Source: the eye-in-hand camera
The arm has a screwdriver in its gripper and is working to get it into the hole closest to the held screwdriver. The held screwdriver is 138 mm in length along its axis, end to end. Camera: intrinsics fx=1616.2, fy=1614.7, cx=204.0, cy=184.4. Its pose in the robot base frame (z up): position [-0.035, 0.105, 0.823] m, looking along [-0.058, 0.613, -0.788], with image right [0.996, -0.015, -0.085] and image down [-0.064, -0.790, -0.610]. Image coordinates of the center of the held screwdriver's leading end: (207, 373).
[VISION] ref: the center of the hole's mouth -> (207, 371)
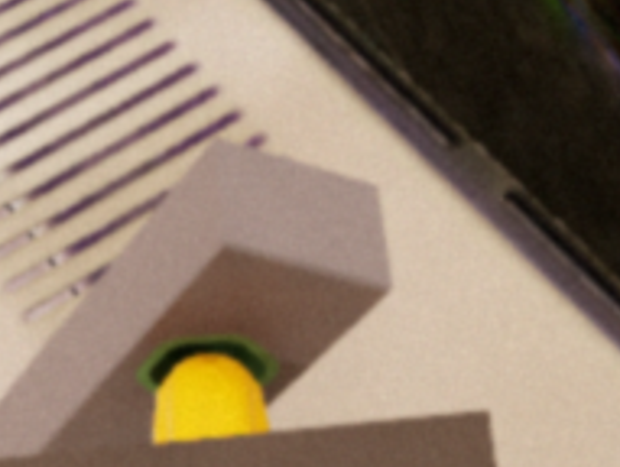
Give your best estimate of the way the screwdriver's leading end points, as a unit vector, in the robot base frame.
[-0.04, 1.00, -0.07]
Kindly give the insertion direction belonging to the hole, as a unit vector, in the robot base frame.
[-0.04, 1.00, 0.00]
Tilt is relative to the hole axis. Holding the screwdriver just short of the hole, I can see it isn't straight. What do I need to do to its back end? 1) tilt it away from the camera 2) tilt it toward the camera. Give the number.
1
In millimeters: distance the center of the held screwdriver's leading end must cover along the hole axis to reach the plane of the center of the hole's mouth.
2 mm
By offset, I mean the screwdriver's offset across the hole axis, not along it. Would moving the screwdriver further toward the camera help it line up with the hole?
No
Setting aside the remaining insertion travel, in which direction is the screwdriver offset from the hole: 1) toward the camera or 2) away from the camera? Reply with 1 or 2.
1
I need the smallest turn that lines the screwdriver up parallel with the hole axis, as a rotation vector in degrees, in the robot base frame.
[4, 0, 0]
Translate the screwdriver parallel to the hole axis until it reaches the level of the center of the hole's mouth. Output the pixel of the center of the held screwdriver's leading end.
(206, 355)
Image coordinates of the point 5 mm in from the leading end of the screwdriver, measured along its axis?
(209, 407)
